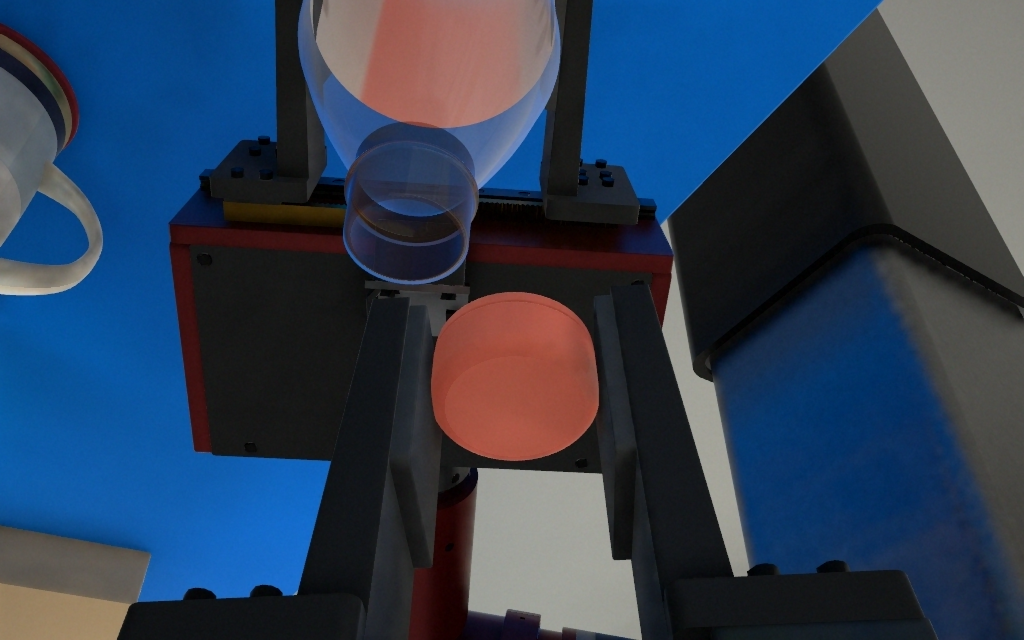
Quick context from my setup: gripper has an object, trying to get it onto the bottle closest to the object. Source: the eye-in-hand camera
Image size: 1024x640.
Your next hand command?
Swing the object's rear end 10.5° away from the viewer, pivoting on its leading end. Shift the object 22 mm to the left and 3 mm toward the viewer. Then push it straight on.

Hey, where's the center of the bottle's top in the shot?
(406, 241)

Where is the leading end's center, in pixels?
(514, 352)

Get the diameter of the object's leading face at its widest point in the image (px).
157 px

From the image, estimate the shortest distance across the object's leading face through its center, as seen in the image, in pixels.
119 px

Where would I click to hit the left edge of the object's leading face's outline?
(435, 347)

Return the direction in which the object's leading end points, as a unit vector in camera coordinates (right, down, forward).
[0.00, -0.63, 0.78]

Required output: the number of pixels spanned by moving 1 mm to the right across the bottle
5.0

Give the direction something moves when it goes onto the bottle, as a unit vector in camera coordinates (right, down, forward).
[0.00, -0.76, 0.65]

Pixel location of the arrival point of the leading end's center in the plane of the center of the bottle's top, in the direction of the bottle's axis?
(514, 260)
